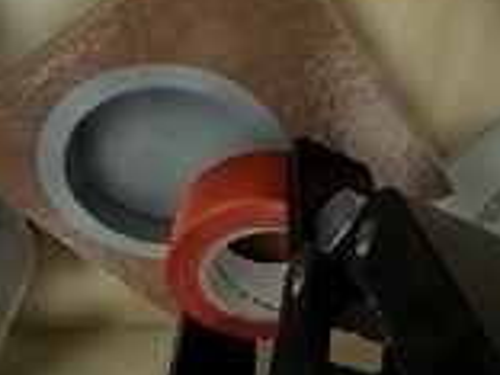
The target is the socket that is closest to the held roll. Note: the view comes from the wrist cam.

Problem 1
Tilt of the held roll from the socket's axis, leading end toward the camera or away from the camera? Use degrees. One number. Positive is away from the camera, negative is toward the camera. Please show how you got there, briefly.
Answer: If it were straight, the held roll would be seen about 45° from end-on
It's seen about 45° from end-on
Its tail end leans 45 - 45 = 0°
Final answer: 0
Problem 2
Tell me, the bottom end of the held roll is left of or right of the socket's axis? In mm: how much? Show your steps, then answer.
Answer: Leading end at [272, 224], socket at [170, 174]
Gap along the axis ≈ 4.8 mm
Pushed straight in, it lands at [271, 212]
Its miss has a component of 102.5 px right
Scale that way ≈ 3.59 px/mm
Offset = 102.5 / 3.59 = 28.6 mm
Final answer: Right, 28.6 mm
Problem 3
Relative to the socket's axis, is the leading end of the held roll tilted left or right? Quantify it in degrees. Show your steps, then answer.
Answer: Leading end at [272, 224]
10 mm back along its center line: [272, 251]
If it were straight, that would be at [274, 251]
The difference has a component of 2.7 px left
At about 3.71 px/mm, that's 2.7 / 3.71 = 0.7 mm
Its tail end leans asin(0.7 / 10) = 4° that way, so its leading end points right
Final answer: Right, 4°
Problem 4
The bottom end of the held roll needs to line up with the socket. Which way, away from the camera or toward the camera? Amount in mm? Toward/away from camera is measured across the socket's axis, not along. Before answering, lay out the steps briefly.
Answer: Leading end at [272, 224], socket at [170, 174]
Gap along the axis ≈ 4.8 mm
Pushed straight in, it lands at [271, 212]
Its miss has a component of 36.6 px away from the camera
Scale that way ≈ 2.68 px/mm
Offset = 36.6 / 2.68 = 13.7 mm
Final answer: Toward, 13.7 mm
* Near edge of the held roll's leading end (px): [281, 149]
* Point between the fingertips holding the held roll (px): [270, 223]
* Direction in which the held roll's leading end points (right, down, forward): [-0.03, -0.53, 0.85]
